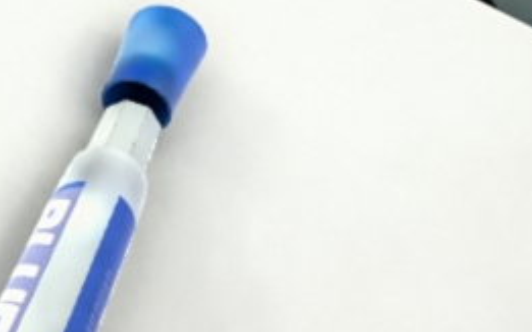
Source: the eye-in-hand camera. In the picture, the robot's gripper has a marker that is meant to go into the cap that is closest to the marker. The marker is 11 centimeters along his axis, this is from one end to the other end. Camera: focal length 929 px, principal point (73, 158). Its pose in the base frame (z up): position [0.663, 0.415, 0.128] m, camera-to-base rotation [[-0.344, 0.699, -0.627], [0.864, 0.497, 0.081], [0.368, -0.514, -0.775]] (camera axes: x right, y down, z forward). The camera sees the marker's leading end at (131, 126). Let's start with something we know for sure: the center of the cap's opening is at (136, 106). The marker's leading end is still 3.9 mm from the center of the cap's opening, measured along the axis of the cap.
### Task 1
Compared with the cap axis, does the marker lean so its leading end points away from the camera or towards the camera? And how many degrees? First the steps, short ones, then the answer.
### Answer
Leading end at (131, 126)
50 mm back along its center line: (60, 288)
If it were straight, that would be at (45, 316)
The difference has a component of 27.6 px towards the camera
At about 2.9 px/mm, that's 27.6 / 2.9 = 9.5 mm
Its rear end leans asin(9.5 / 50) = 11° that way, so its leading end points away from the camera
Answer: 11° away
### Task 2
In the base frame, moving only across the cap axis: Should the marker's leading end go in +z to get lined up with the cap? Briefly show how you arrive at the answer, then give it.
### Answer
Move right ≈ -0.8 mm, along [0.00, 0.99, 0.15]
Move away from the camera ≈ -2.0 mm, along [0.00, 0.15, -0.99]
z: -0.8 × 0.15 + -2.0 × -0.99 = 1.9 mm
Answer: Yes
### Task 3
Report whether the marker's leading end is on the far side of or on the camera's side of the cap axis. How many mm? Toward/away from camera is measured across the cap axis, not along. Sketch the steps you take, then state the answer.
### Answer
Leading end at (131, 126), cap at (136, 106)
Gap along the axis ≈ 3.9 mm
Pushed straight in, it lands at (136, 113)
Its miss has a component of 6.5 px away from the camera
Scale that way ≈ 3.2 px/mm
Offset = 6.5 / 3.2 = 2.0 mm
Answer: 2.0 mm to the far side
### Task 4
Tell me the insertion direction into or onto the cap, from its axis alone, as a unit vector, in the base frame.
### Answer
[-1.00, 0.00, 0.00]
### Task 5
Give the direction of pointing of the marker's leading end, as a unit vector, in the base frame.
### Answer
[-0.98, 0.02, -0.18]
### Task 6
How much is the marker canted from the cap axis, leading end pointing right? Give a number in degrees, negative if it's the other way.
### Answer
0
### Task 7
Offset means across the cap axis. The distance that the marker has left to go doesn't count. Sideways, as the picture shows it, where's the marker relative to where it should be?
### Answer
Too far right
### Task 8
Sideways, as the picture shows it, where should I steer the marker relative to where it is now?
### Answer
Further left
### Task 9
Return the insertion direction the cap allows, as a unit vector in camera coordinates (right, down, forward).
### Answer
[0.35, -0.70, 0.62]
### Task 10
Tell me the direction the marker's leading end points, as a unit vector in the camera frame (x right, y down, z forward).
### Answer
[0.29, -0.58, 0.76]
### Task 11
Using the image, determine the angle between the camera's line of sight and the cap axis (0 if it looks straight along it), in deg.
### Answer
47
